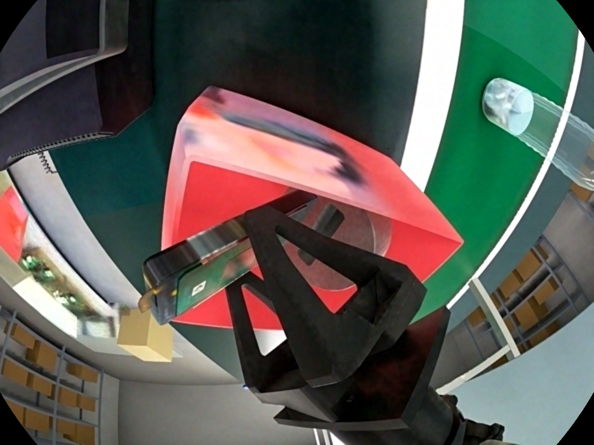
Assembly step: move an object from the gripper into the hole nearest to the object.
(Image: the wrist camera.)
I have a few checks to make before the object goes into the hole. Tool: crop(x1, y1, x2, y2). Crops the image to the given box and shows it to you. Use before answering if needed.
crop(10, 60, 360, 410)
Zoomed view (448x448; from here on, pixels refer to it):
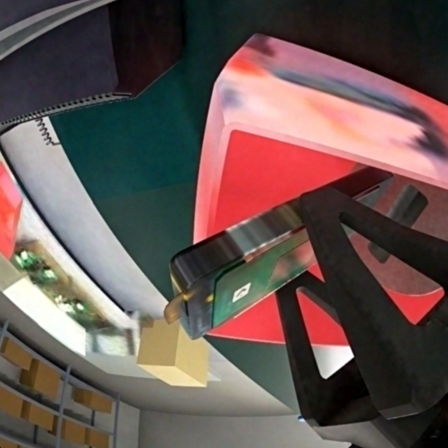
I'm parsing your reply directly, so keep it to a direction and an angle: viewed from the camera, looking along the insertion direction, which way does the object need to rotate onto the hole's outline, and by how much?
counterclockwise 6°
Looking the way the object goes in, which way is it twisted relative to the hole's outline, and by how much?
Clockwise, 6°
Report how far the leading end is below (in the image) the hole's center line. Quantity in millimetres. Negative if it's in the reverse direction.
-20.0
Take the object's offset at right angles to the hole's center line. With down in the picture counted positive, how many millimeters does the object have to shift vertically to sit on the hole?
20.0 mm
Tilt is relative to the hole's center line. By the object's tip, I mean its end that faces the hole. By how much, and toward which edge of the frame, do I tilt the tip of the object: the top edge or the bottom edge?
7° toward the bottom edge
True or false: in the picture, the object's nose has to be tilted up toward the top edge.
False
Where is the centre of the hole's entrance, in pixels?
[394, 226]
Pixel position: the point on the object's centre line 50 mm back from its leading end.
[302, 238]
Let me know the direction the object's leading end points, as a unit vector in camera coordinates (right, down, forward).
[0.57, -0.34, 0.75]
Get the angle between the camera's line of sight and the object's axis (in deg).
41 deg
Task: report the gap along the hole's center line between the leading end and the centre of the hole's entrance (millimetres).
18.9 mm
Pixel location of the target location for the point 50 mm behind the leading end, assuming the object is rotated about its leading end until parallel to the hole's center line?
[295, 225]
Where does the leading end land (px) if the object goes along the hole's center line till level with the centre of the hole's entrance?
[386, 194]
